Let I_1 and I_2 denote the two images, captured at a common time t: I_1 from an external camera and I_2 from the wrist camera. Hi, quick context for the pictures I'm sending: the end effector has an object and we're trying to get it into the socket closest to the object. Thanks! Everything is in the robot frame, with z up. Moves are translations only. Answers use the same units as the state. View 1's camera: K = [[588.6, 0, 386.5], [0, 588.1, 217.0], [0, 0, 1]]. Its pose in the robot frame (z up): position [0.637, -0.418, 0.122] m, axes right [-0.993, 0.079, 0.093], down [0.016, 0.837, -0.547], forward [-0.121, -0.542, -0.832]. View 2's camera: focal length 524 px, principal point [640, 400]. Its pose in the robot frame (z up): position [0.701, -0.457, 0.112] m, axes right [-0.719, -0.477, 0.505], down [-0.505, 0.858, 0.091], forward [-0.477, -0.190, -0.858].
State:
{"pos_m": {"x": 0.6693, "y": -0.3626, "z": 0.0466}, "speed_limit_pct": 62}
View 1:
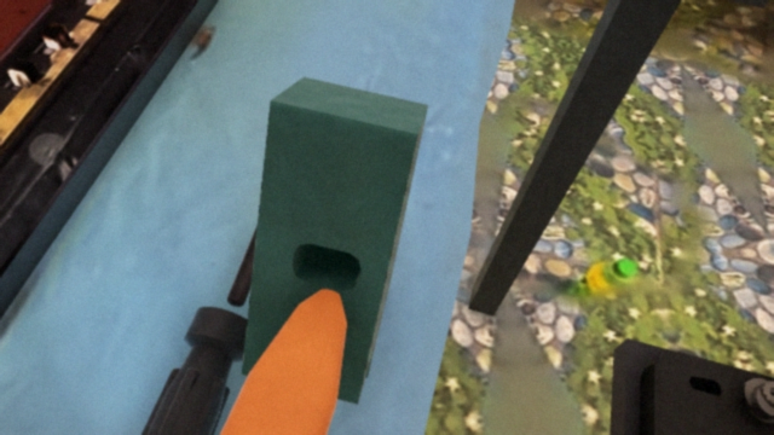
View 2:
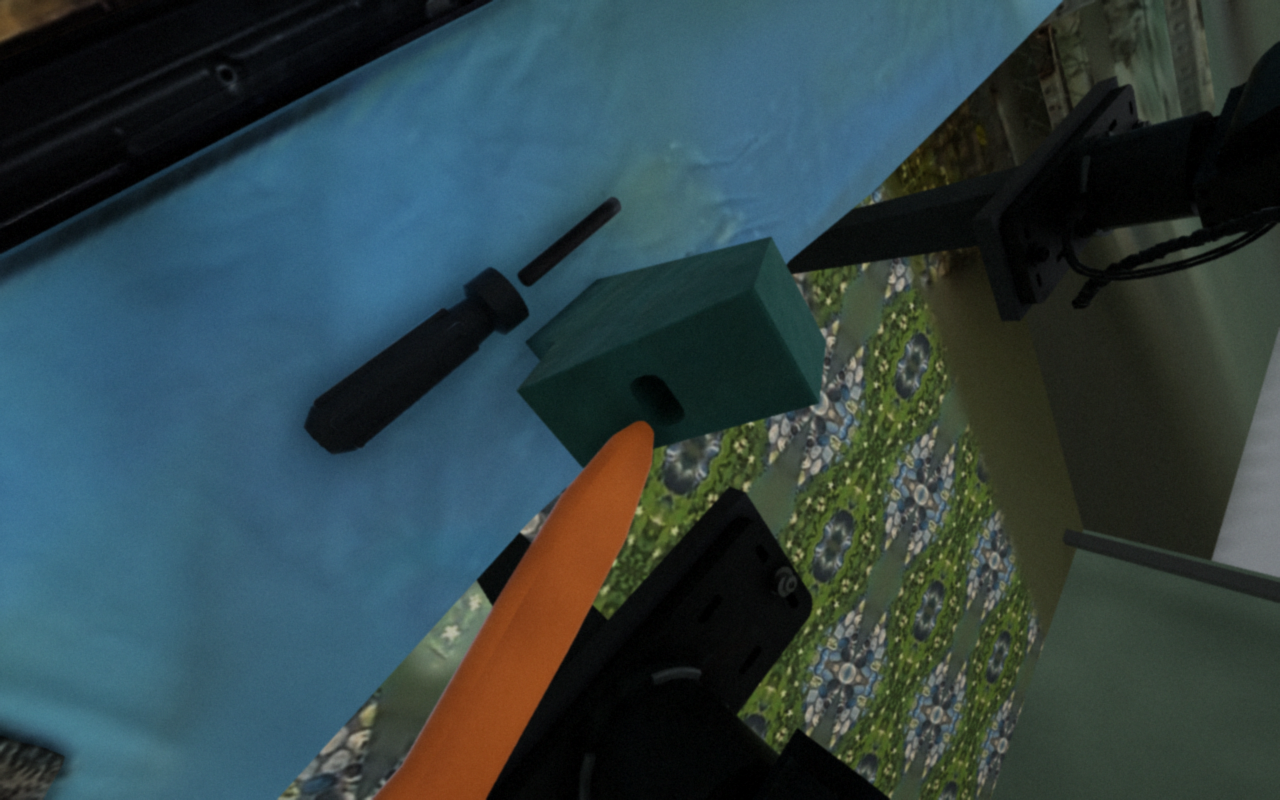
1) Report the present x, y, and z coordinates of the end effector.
{"x": 0.6693, "y": -0.3626, "z": 0.0466}
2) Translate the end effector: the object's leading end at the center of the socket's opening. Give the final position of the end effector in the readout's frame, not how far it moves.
{"x": 0.6697, "y": -0.3705, "z": 0.0468}
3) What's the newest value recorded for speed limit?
62%
